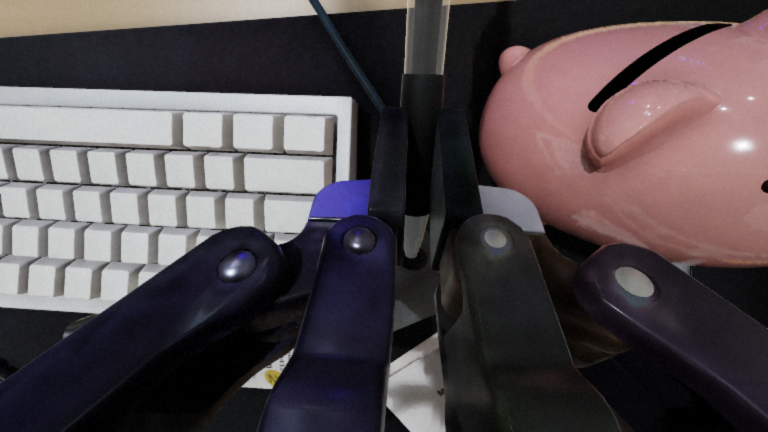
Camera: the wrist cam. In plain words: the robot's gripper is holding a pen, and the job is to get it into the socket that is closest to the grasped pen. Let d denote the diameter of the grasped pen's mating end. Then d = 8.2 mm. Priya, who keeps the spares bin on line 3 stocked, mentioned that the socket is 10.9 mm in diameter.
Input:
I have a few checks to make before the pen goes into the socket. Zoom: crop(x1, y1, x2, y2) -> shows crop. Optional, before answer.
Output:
crop(310, 140, 490, 320)
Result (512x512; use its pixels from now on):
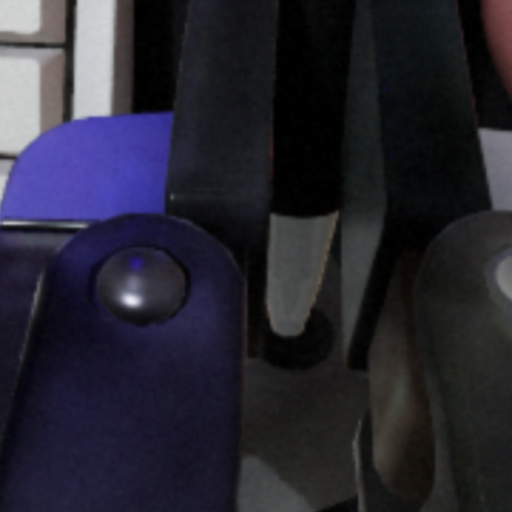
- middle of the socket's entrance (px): (291, 334)
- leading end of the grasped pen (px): (287, 328)
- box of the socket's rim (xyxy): [248, 300, 335, 370]
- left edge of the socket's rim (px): (248, 327)
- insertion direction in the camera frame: [-0.01, 0.72, 0.70]
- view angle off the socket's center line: 38.1°
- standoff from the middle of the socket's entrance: 5.5 mm
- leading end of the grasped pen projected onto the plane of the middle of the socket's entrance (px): (284, 355)
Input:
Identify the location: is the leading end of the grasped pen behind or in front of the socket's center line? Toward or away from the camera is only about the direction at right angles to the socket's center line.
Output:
in front
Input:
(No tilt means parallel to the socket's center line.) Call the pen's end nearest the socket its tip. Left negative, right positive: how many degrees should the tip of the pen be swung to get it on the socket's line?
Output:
-2.8°
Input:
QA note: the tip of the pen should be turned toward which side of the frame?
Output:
Left
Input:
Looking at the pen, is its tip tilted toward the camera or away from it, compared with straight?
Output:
toward
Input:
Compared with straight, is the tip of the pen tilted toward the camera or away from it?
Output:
The tip is tilted 17.8° toward the camera.
